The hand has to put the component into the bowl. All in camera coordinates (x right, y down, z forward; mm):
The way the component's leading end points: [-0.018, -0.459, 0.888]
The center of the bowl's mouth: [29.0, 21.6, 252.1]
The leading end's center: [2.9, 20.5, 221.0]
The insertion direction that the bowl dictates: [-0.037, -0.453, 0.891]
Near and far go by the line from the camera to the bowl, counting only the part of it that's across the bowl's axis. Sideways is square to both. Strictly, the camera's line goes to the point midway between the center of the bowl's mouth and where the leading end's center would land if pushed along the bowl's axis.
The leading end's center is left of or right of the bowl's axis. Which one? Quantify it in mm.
23.9 mm left
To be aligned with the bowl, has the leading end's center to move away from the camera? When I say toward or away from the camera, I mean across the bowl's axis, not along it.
Yes
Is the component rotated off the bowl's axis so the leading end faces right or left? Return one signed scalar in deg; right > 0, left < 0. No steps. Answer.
1
